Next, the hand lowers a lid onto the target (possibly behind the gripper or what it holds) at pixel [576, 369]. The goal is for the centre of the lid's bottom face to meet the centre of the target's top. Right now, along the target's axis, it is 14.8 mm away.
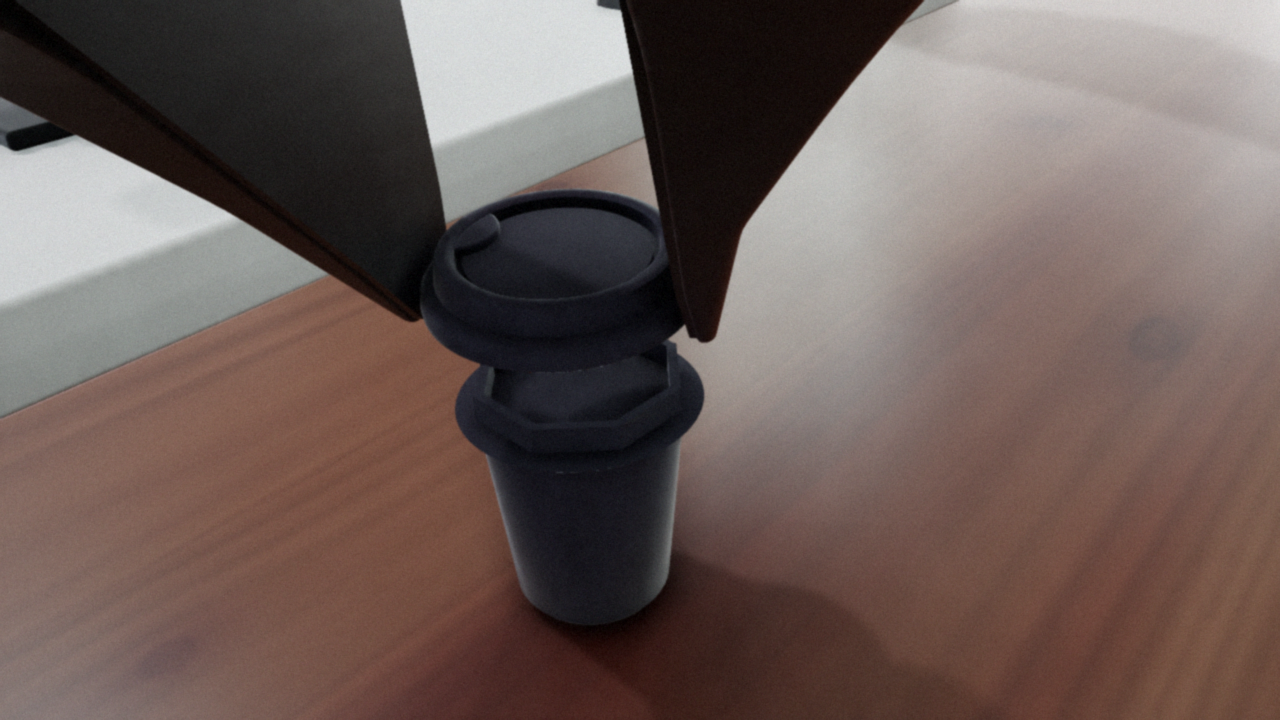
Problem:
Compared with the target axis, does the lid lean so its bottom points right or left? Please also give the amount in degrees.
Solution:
Right, 1 degree

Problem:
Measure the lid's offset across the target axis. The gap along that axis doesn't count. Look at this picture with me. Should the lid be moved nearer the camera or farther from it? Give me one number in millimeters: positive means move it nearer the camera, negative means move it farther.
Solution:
-4.2 mm

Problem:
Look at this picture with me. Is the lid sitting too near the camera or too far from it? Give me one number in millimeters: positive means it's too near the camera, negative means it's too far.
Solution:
+4.2 mm

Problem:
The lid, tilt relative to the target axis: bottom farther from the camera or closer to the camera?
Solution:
Farther

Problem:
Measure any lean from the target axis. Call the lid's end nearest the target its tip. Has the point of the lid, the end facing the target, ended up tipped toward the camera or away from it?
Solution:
Away from it

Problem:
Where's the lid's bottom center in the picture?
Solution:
(561, 291)

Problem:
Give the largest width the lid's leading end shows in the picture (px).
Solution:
281 px

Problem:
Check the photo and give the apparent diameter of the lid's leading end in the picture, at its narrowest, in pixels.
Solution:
147 px

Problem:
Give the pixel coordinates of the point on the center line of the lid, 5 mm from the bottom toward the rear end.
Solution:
(558, 257)
